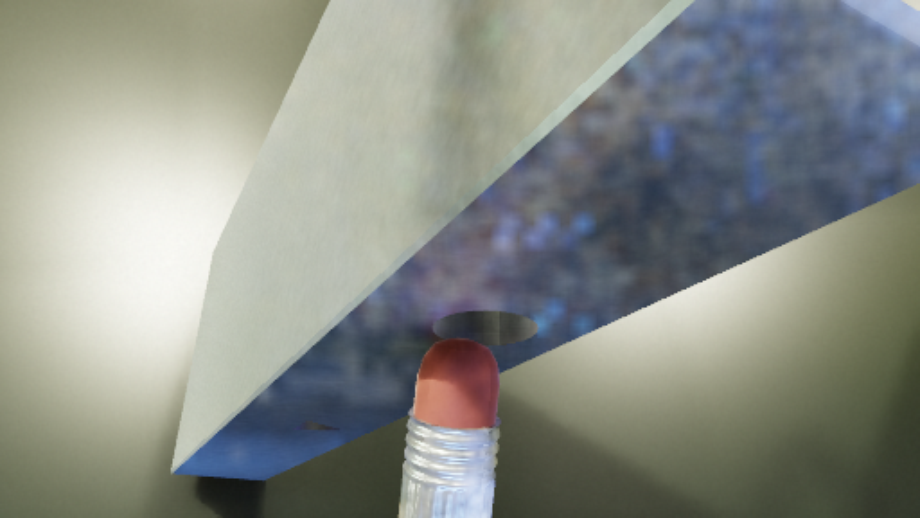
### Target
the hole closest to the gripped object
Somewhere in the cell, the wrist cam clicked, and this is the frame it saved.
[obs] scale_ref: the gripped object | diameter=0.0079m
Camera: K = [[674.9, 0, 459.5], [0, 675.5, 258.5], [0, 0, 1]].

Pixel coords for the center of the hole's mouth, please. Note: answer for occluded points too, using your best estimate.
[485, 329]
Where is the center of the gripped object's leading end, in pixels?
[462, 339]
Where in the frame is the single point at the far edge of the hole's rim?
[484, 345]
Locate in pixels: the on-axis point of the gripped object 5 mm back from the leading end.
[456, 401]
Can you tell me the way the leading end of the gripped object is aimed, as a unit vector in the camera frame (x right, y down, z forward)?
[0.10, -0.99, -0.03]
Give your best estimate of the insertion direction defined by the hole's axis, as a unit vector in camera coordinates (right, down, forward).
[0.02, -0.90, 0.43]
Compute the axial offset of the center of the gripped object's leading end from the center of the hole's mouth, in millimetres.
1 mm
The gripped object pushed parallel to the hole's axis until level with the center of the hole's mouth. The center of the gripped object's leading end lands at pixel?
[462, 331]
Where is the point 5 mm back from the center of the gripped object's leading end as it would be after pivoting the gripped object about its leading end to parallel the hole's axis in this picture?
[461, 401]
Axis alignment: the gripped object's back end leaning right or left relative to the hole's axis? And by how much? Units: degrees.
left, 6°
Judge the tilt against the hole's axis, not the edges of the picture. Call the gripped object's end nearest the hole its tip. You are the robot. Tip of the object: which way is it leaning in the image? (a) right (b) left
a
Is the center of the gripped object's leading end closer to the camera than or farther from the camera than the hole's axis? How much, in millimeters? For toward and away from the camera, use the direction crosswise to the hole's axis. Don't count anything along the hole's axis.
farther, 1 mm
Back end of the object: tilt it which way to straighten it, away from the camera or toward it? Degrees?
Toward the camera, 27°
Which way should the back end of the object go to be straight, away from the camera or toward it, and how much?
Toward the camera, 27 degrees.
